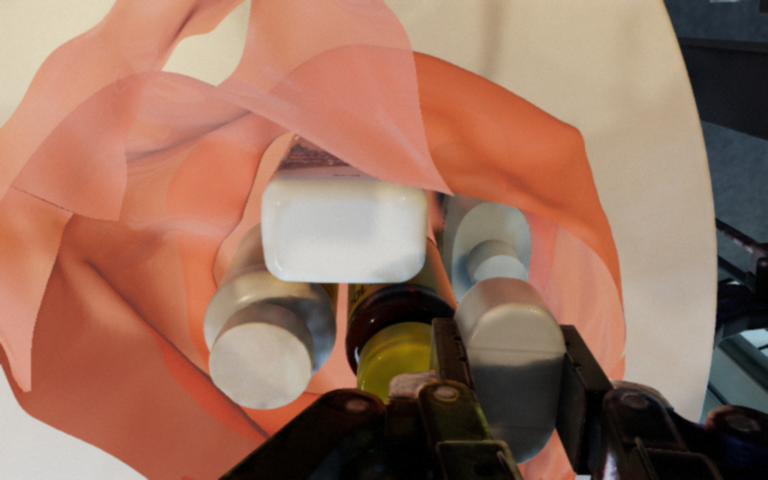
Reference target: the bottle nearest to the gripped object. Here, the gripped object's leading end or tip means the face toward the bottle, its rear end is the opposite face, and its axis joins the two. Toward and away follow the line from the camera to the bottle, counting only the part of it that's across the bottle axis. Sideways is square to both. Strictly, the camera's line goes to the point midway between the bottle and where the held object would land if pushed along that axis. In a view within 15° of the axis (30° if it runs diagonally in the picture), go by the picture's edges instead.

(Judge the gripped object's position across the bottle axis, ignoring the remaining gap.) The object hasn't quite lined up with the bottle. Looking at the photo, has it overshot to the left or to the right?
It has overshot to the left.
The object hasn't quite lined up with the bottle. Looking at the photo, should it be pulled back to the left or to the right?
It should be pulled back to the right.
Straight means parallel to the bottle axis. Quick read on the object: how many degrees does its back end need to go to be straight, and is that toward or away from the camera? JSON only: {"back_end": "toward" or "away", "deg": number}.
{"back_end": "away", "deg": 7}
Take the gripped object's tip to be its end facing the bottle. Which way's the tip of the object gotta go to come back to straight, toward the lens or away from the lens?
Toward
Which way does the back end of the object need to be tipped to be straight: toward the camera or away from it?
The back end needs to be tipped away from the camera.
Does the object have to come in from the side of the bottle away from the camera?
Yes
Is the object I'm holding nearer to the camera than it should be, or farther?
It's farther than it should be.
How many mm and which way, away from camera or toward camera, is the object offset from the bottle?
2.3 mm away from the camera.
